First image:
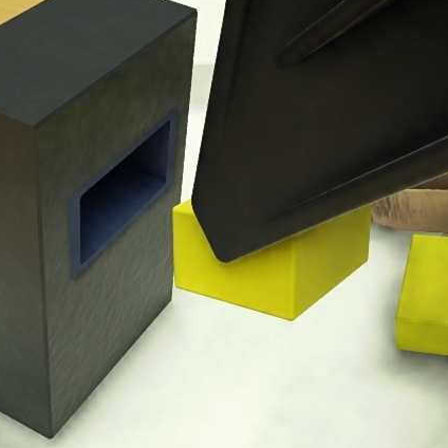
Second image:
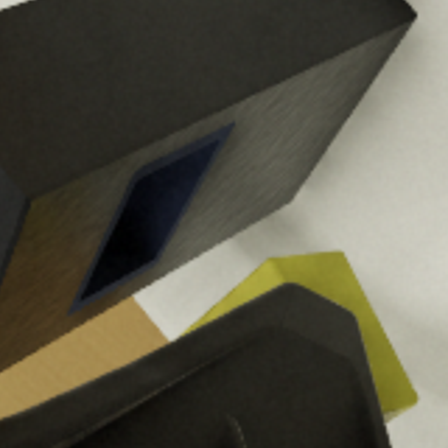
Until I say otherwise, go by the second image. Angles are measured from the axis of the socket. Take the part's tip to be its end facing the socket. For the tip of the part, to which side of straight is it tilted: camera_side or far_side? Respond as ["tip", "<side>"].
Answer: ["tip", "far_side"]
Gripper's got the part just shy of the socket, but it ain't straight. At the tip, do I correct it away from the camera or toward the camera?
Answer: Toward
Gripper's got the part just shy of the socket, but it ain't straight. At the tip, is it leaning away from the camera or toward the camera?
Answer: Away
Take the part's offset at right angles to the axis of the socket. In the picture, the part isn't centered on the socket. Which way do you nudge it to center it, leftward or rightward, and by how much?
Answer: Leftward, 3 mm
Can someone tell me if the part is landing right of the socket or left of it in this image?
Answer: It's landing right of it.
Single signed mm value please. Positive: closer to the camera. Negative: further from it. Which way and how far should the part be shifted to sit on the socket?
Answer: -2
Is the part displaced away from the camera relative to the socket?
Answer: No
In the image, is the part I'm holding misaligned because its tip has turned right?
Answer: Yes
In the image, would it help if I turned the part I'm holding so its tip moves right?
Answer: No
